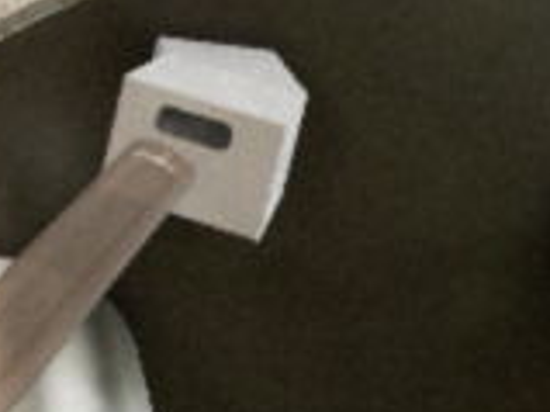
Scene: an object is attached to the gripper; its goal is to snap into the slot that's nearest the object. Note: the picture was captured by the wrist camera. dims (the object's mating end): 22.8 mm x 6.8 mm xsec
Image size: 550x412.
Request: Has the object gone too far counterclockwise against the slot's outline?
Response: No

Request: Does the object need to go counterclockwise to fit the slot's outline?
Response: Yes

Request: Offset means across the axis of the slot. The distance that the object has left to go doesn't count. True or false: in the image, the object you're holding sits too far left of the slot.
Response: True

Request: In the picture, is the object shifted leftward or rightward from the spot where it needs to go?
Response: It's shifted leftward.

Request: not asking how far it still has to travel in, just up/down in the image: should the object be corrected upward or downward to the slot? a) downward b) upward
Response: b

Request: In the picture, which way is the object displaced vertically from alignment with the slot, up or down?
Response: Down

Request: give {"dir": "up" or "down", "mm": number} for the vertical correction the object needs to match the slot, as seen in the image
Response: {"dir": "up", "mm": 9.2}
